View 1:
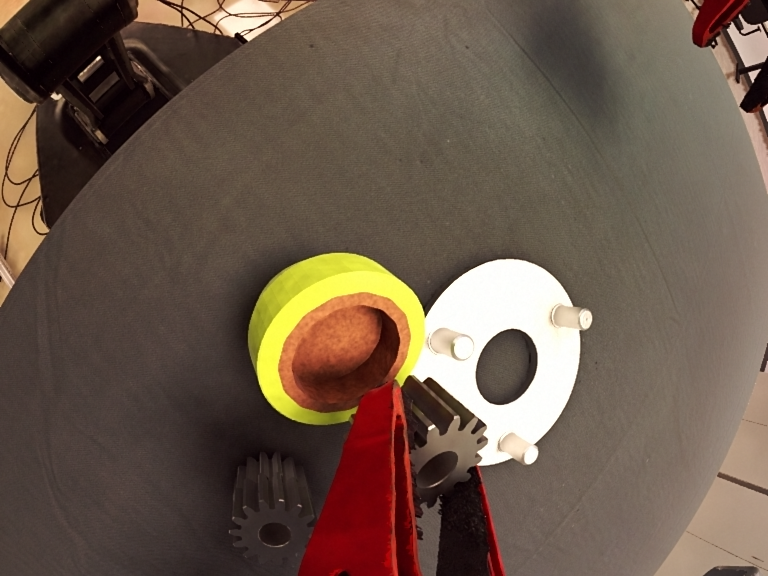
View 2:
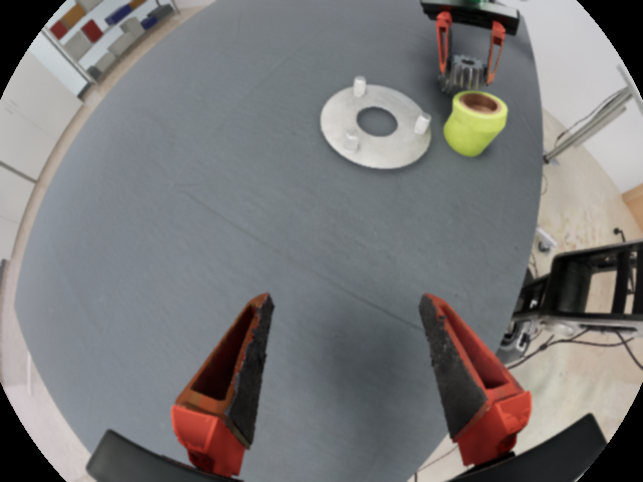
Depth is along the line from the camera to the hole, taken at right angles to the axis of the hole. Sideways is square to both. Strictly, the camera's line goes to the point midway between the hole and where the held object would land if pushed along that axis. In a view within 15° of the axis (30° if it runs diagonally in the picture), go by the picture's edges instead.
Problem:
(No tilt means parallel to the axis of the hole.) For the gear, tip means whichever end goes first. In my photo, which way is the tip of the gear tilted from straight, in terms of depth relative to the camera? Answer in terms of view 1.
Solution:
Away from the camera
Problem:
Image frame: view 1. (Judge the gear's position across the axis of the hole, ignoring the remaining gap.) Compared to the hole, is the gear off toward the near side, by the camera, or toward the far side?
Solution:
Toward the far side, 18.0 mm.
